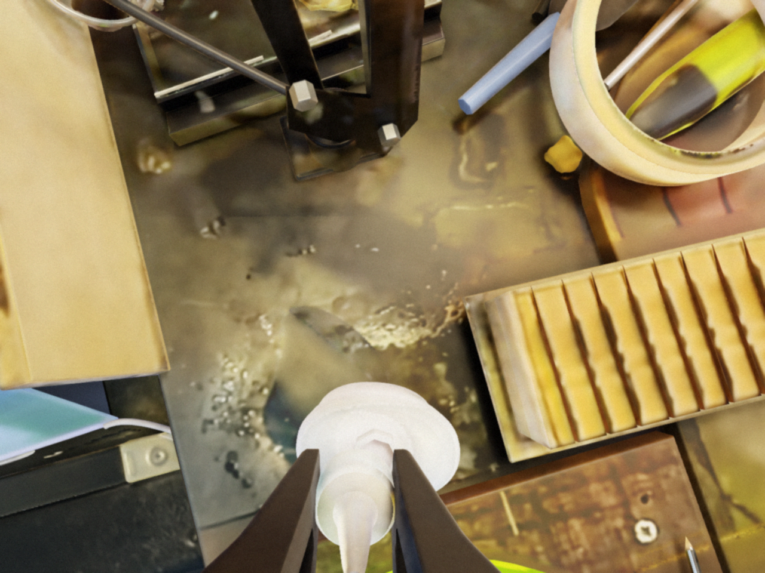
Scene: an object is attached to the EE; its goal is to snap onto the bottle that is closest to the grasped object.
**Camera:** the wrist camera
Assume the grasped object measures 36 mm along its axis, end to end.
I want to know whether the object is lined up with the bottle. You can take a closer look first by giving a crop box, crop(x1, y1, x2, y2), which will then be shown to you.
crop(250, 333, 490, 573)
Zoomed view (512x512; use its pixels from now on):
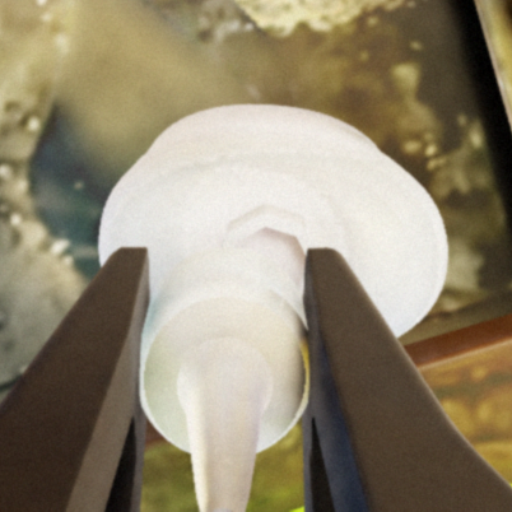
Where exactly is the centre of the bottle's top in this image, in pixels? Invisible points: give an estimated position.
(269, 270)
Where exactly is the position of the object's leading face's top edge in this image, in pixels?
(226, 246)
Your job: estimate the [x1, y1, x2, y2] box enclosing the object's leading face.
[143, 247, 307, 412]
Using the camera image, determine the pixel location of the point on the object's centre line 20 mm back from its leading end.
(224, 421)
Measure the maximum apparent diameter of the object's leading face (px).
167
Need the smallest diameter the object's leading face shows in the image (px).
162
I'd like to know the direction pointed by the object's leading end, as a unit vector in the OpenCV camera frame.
[-0.04, 0.02, 1.00]
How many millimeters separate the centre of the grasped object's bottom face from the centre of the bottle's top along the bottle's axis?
Can't tell exactly from nearly end-on: probably 9 to 23 mm. A side view would help.
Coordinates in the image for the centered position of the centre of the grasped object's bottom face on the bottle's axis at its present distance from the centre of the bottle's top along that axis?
(269, 298)
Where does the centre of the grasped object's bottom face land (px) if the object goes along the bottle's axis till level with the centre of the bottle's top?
(230, 297)
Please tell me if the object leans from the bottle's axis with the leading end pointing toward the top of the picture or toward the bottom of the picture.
Up
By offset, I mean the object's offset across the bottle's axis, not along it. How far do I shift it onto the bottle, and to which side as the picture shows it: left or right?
4.3 mm to the right
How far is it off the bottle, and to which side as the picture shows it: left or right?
4.3 mm to the left
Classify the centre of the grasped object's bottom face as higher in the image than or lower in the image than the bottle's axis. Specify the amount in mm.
3.0 mm lower
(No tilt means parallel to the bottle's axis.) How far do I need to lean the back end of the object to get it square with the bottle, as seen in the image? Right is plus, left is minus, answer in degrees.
-2°
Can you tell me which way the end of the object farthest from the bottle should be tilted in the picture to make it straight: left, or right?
Left
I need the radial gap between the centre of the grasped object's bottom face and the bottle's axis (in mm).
5.2
